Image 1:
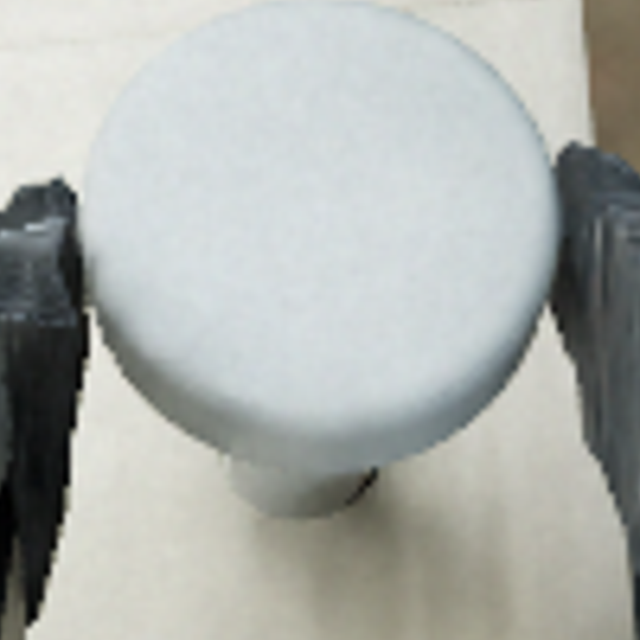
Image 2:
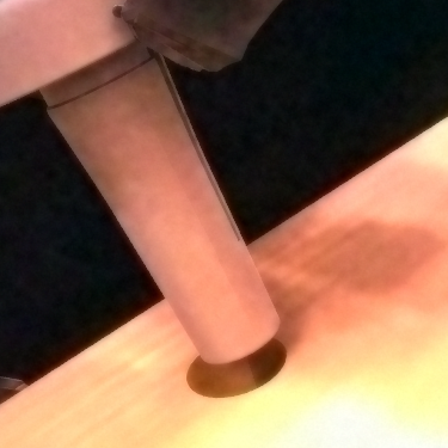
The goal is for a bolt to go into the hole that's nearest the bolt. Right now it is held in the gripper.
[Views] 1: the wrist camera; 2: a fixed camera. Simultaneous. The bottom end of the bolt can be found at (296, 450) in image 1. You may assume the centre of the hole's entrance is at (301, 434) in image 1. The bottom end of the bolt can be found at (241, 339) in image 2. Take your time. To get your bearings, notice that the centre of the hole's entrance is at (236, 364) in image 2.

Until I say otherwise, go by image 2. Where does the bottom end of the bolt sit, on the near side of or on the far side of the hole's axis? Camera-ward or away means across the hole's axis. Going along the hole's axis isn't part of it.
far side

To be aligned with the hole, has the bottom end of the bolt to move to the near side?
yes

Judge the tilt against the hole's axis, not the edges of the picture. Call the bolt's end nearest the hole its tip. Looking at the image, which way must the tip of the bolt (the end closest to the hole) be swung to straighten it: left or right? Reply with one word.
left

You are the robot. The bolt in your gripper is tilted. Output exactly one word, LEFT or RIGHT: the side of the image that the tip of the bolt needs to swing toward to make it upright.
LEFT

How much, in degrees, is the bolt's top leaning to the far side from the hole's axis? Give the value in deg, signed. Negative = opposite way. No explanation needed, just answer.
8

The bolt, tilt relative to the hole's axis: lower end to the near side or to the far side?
near side
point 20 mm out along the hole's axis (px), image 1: (263, 375)
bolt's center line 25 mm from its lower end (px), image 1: (306, 354)
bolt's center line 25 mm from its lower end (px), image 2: (166, 198)
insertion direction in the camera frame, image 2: [0.22, 0.78, 0.58]
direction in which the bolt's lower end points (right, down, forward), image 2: [0.40, 0.79, 0.47]
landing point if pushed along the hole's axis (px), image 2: (247, 356)
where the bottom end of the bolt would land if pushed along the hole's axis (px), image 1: (302, 459)
